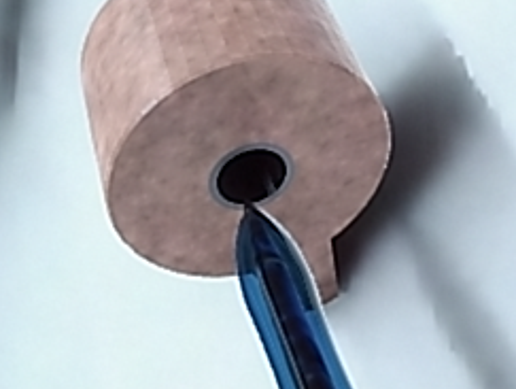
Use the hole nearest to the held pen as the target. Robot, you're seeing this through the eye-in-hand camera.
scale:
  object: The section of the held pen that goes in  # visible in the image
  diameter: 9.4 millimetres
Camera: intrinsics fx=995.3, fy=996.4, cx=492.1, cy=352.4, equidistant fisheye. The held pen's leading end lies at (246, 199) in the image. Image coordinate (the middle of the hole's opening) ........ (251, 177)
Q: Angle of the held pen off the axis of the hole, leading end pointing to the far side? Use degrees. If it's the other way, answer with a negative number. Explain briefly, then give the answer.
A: If it were straight, the held pen would be seen about 46° from end-on
It's seen about 37° from end-on
Its tail end leans 46 - 37 = 9° to the near side, so its leading end points to the far side
Final answer: 9
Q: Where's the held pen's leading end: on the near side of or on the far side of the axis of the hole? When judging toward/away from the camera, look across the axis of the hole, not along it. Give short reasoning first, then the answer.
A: Leading end at (246, 199), hole at (251, 177)
Gap along the axis ≈ 2.0 mm
Pushed straight in, it lands at (242, 190)
Its miss has a component of 9.2 px to the far side
Scale that way ≈ 4.7 px/mm
Offset = 9.2 / 4.7 = 2.0 mm
Final answer: Far side
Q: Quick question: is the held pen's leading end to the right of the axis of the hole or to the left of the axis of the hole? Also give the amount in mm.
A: Left, 1.9 mm
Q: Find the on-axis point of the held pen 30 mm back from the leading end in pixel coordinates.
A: (294, 333)
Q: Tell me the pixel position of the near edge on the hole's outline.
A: (243, 152)
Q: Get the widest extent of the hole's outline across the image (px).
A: 73 px
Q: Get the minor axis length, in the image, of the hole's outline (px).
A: 51 px
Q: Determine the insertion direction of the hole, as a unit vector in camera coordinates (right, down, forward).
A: [-0.40, -0.77, 0.50]
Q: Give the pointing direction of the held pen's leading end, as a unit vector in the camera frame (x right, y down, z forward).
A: [-0.38, -0.67, 0.63]
